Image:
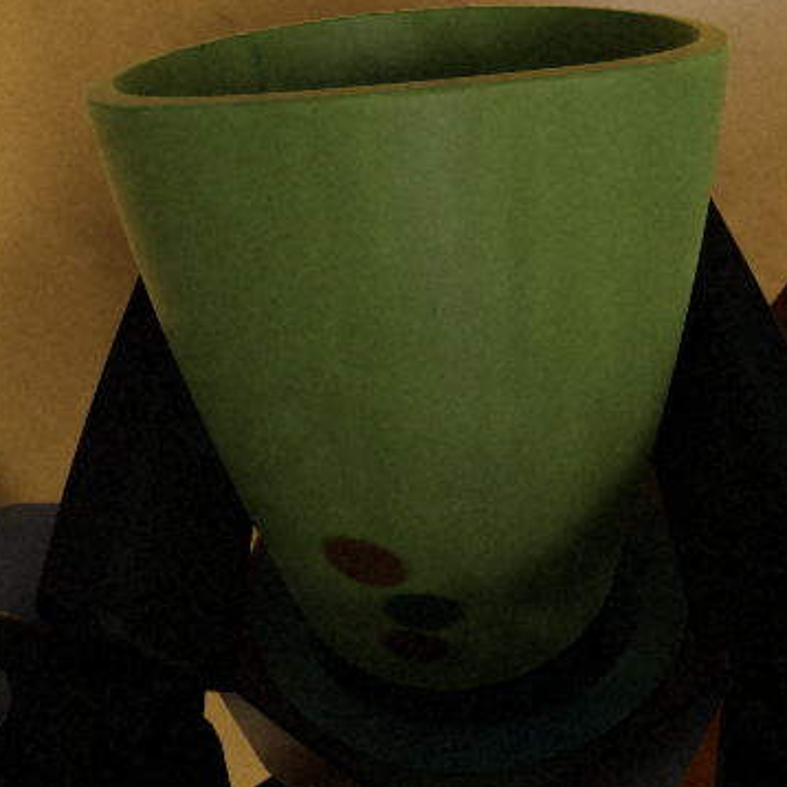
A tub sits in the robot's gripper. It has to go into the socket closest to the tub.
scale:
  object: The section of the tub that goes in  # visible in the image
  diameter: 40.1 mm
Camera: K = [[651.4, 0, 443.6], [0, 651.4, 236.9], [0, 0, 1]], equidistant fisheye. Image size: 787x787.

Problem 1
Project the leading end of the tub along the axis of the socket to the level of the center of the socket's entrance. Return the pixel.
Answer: (454, 576)

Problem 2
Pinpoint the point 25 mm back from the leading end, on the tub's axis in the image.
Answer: (435, 382)

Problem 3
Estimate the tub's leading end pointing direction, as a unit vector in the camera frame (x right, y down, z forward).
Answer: [0.07, 0.91, 0.41]

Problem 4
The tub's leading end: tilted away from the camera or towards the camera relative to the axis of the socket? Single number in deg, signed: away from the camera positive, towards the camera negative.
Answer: 5

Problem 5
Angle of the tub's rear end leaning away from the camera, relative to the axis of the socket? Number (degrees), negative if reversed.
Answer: -5

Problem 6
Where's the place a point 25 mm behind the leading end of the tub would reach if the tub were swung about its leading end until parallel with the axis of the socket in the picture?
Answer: (437, 369)

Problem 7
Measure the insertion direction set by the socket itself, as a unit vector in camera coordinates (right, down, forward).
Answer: [0.06, 0.94, 0.33]

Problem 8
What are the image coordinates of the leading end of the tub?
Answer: (452, 554)

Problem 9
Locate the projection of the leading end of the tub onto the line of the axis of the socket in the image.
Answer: (467, 553)

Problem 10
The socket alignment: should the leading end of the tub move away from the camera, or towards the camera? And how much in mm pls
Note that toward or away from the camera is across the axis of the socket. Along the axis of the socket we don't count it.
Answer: 0.1 mm towards

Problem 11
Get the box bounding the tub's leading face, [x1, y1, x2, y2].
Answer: [295, 448, 613, 694]

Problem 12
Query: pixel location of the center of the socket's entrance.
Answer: (469, 575)

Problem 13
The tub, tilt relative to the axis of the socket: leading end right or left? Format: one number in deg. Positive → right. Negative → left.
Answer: 1

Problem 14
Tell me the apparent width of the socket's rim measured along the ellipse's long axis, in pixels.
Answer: 350

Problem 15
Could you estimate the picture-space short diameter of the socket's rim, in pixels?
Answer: 256

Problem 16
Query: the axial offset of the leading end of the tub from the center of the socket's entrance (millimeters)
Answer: 4.0
